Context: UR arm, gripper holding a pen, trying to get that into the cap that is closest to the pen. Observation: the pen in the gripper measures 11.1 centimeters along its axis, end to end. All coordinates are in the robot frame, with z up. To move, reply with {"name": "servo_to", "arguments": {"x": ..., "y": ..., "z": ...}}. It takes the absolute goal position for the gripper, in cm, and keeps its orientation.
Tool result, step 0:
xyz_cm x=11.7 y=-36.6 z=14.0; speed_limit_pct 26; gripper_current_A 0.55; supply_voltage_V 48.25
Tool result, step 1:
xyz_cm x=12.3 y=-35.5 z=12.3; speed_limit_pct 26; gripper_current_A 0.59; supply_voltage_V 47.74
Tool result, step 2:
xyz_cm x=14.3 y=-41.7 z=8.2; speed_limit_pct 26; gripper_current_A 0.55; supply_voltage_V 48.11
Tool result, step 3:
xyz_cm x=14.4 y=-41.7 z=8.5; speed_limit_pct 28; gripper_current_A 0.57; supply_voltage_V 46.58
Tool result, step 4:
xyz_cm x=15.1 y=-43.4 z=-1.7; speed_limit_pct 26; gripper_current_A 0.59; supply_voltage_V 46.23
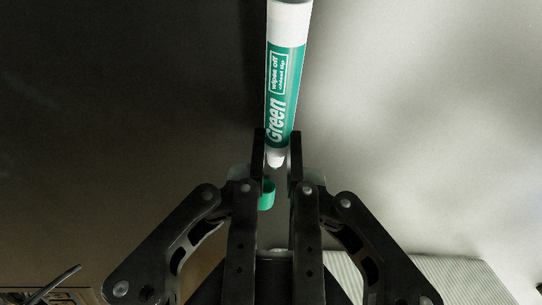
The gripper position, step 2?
x=14.3 y=-41.7 z=8.2
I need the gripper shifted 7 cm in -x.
{"name": "servo_to", "arguments": {"x": 8.1, "y": -43.4, "z": -1.7}}
